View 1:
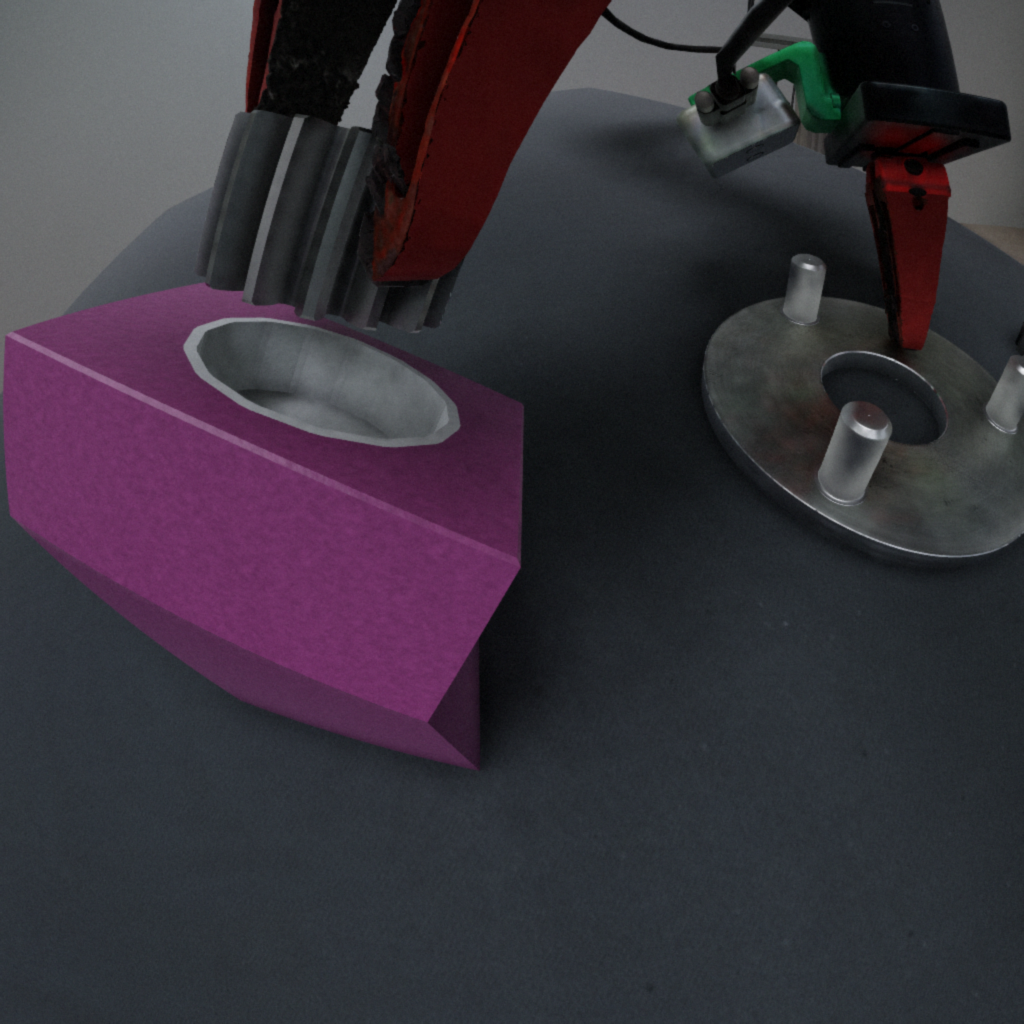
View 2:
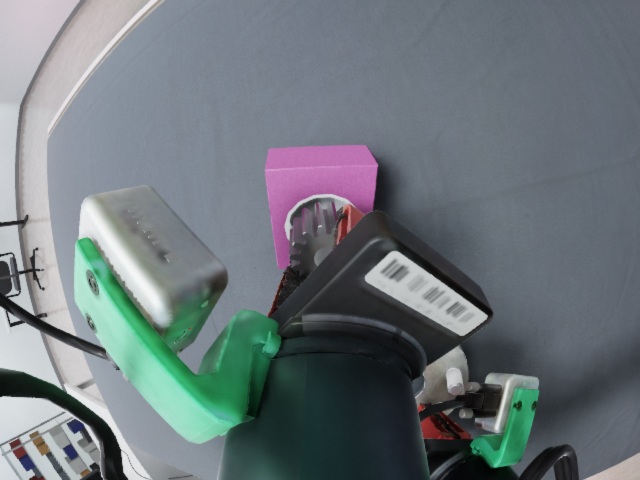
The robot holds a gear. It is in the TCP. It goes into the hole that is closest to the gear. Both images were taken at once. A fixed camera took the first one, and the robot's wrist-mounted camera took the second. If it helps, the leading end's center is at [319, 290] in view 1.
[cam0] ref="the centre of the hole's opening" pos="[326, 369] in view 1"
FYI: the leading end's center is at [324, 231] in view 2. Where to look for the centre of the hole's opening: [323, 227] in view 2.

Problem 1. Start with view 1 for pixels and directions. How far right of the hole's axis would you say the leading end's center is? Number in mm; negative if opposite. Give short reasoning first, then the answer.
Leading end at [319, 290], hole at [326, 369]
Gap along the axis ≈ 12.5 mm
Pushed straight in, it lands at [296, 357]
Its miss has a component of 32.7 px left
Scale that way ≈ 5.66 px/mm
Offset = 32.7 / 5.66 = 5.8 mm
Answer: -5.8

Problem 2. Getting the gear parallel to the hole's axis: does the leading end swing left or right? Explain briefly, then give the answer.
Leading end at [319, 290]
20 mm back along its center line: [355, 174]
If it were straight, that would be at [364, 177]
The difference has a component of 9.6 px left
At about 6.16 px/mm, that's 9.6 / 6.16 = 1.6 mm
Its rear end leans asin(1.6 / 20) = 5° that way, so its leading end points right
Answer: Left
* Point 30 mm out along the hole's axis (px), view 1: [392, 203]
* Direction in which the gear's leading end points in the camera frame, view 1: [-0.36, 0.81, 0.46]
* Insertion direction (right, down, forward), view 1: [-0.43, 0.79, 0.43]
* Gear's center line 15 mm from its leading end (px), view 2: [326, 246]
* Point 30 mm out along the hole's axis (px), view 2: [328, 258]
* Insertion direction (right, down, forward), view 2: [-0.09, -0.64, 0.76]
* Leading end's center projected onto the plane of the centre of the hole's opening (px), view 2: [322, 219]

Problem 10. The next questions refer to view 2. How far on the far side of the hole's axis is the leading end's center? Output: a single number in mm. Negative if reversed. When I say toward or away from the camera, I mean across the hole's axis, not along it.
-6.0
